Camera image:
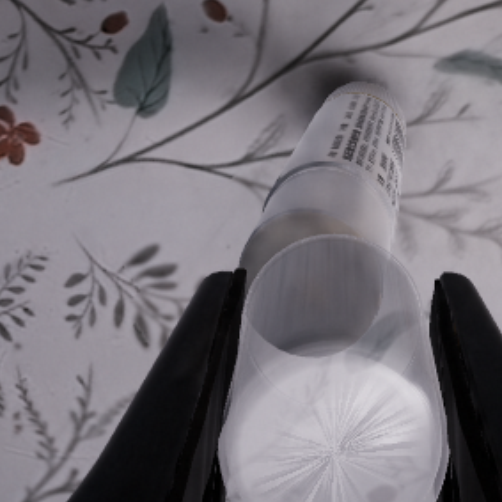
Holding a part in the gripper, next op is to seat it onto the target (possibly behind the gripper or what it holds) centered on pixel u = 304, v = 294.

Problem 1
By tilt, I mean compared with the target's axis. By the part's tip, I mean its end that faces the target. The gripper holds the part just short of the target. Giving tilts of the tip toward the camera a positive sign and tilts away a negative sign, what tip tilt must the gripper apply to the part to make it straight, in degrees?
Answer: +3°

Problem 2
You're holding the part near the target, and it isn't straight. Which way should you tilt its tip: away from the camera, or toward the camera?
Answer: toward

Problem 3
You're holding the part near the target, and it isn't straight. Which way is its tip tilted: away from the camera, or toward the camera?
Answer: away

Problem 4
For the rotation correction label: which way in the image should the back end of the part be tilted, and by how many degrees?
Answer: Left, 8°

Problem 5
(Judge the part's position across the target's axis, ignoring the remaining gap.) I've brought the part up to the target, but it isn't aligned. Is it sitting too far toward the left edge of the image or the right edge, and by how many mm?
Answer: The right edge, 5.2 mm
